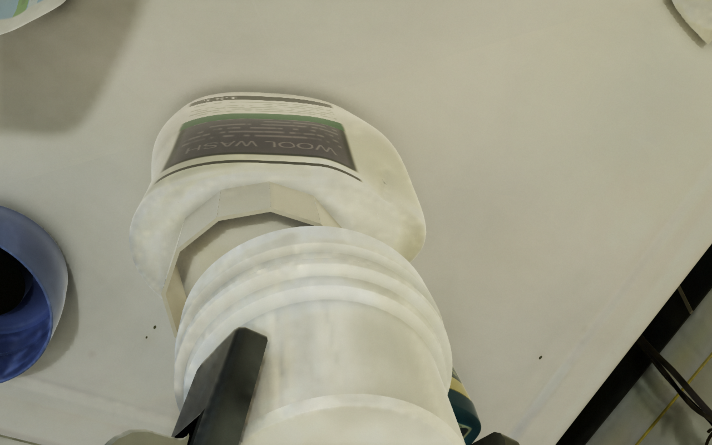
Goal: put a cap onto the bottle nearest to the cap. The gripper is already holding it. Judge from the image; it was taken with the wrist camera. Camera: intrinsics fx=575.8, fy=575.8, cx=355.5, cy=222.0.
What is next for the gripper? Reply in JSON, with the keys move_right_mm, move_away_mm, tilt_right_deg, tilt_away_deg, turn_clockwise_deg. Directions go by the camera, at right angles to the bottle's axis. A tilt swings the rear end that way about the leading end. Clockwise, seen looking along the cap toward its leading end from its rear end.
{"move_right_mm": -14.0, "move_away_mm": 1.5, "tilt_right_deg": 0, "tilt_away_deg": 0, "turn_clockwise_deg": 0}
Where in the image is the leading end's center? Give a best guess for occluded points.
(311, 335)
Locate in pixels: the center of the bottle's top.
(263, 297)
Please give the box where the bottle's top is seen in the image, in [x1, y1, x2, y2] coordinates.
[163, 209, 358, 376]
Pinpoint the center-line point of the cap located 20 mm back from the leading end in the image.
(316, 378)
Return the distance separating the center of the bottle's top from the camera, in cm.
19.7 cm
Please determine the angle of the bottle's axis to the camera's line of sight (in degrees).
31
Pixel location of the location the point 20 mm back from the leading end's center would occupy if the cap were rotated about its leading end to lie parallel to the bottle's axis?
(317, 378)
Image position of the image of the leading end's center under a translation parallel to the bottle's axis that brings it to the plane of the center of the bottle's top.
(305, 290)
